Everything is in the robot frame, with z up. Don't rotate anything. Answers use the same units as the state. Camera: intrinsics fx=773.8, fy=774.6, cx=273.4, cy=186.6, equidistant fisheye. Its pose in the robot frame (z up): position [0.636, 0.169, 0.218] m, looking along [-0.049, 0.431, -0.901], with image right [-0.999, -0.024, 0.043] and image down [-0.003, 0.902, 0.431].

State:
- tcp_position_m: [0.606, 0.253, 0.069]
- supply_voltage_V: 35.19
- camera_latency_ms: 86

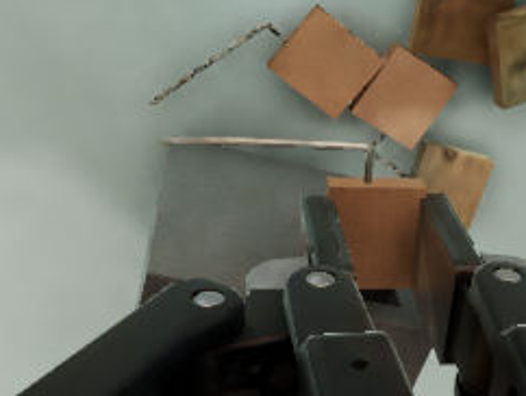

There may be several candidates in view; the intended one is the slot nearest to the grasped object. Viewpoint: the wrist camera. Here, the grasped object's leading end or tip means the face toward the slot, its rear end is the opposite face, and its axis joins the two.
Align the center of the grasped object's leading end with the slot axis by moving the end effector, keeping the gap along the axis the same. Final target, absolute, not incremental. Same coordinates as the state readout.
[0.608, 0.252, 0.064]

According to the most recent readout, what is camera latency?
86 ms

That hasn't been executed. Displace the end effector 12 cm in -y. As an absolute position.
[0.606, 0.133, 0.069]
